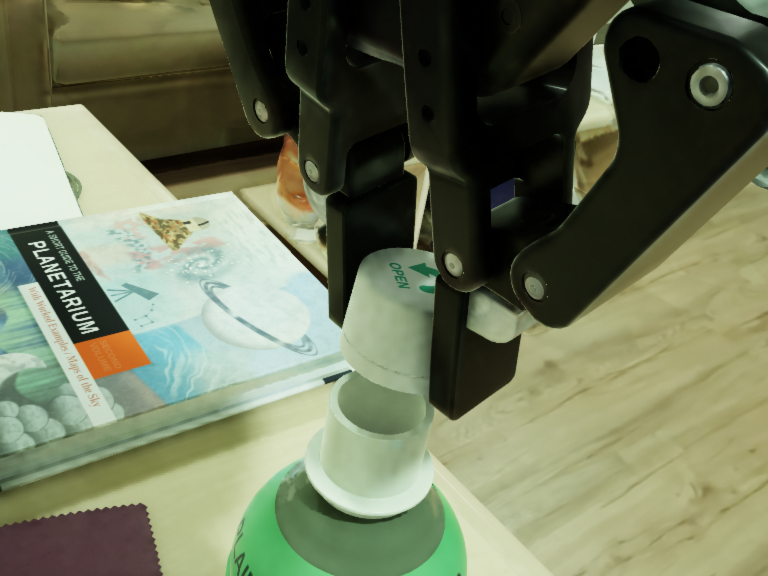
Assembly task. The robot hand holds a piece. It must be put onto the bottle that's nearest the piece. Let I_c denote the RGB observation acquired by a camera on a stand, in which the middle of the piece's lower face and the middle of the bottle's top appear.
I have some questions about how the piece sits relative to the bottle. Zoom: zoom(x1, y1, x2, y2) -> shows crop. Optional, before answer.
zoom(310, 220, 550, 460)
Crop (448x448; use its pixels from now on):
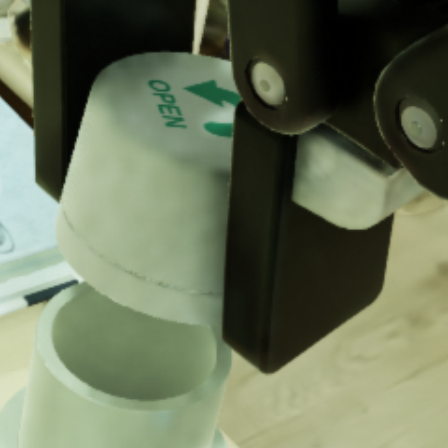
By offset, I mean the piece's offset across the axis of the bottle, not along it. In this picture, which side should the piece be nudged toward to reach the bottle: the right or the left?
It should be nudged toward the left.
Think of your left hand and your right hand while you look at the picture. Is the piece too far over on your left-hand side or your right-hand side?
It's too far over on the right-hand side.
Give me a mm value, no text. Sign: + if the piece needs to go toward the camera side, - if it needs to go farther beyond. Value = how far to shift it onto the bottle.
5.2
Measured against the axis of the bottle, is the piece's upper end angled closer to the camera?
No
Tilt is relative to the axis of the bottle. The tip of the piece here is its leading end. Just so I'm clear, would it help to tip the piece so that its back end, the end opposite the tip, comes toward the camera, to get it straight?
Yes
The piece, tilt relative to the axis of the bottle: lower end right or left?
Left
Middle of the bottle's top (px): [134, 339]
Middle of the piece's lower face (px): [174, 250]
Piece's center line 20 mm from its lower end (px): [212, 113]
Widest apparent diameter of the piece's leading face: 245 px
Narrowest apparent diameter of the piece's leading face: 131 px
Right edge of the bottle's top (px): [233, 361]
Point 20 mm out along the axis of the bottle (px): [160, 215]
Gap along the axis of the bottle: 11.2 mm
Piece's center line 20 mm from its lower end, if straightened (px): [202, 119]
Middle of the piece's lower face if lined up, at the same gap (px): [148, 272]
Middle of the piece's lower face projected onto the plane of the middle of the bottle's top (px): [160, 318]
